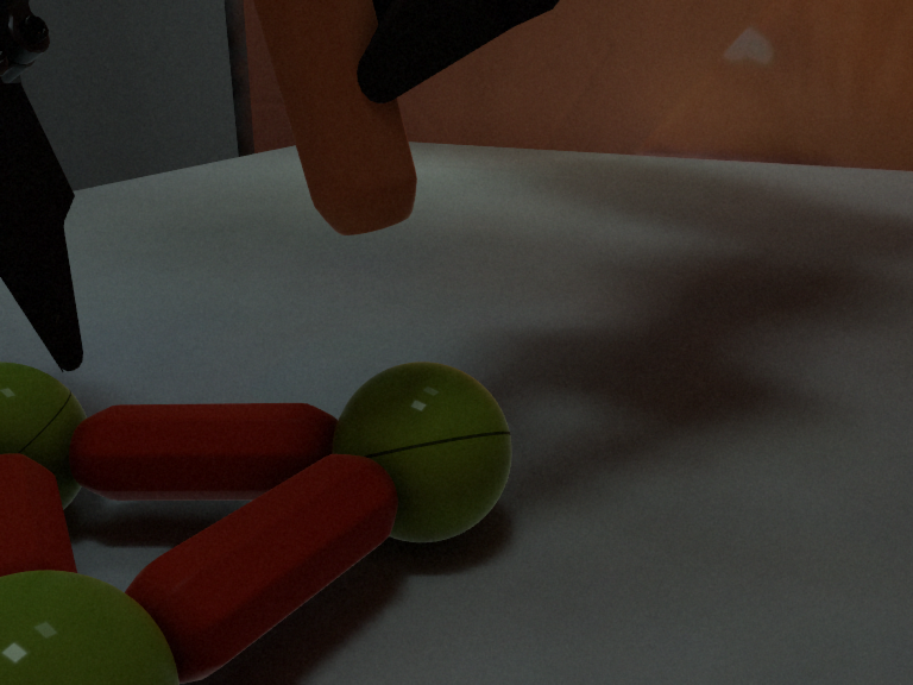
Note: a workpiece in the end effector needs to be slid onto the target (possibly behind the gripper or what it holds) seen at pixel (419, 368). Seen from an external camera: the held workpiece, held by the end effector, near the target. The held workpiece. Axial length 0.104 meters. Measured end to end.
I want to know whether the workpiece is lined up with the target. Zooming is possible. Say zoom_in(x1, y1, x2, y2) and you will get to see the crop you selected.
zoom_in(240, 110, 590, 460)
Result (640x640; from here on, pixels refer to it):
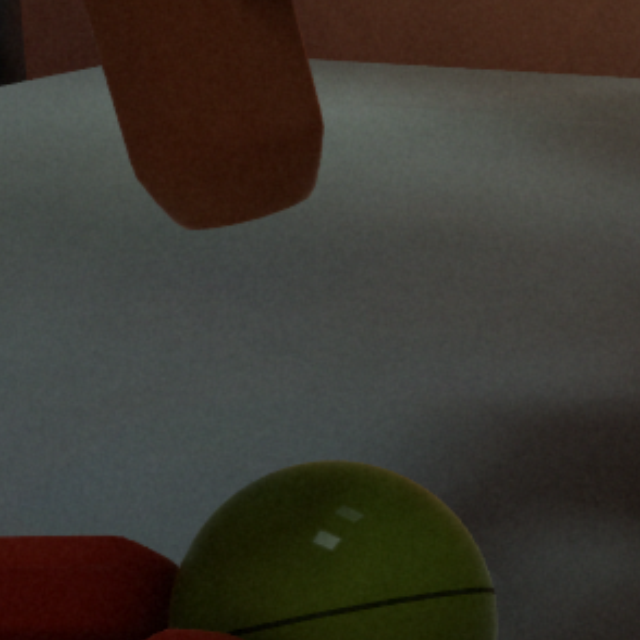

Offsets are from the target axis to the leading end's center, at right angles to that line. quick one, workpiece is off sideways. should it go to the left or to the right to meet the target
to the right

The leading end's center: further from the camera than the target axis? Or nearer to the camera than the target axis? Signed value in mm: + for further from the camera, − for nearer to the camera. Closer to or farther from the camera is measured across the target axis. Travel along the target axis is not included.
-8.2

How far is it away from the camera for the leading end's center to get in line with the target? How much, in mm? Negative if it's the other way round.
+8.2

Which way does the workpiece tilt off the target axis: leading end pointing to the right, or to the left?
Right

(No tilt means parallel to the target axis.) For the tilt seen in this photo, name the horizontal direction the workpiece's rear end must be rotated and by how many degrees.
Right, 13°

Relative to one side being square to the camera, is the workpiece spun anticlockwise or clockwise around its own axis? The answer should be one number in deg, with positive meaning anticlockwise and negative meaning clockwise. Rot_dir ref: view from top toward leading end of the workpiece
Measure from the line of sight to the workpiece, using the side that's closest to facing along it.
-3

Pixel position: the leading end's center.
[319, 473]

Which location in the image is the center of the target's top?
[329, 471]

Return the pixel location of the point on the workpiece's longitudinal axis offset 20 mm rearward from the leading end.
[266, 277]

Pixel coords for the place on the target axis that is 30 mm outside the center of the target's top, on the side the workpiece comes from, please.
[320, 182]

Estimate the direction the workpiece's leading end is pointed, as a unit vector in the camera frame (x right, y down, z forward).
[0.23, 0.93, 0.30]

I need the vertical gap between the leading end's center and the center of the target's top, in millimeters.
3.1

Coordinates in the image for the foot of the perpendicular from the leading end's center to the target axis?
[328, 443]

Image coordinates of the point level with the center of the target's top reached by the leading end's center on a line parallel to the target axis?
[320, 502]
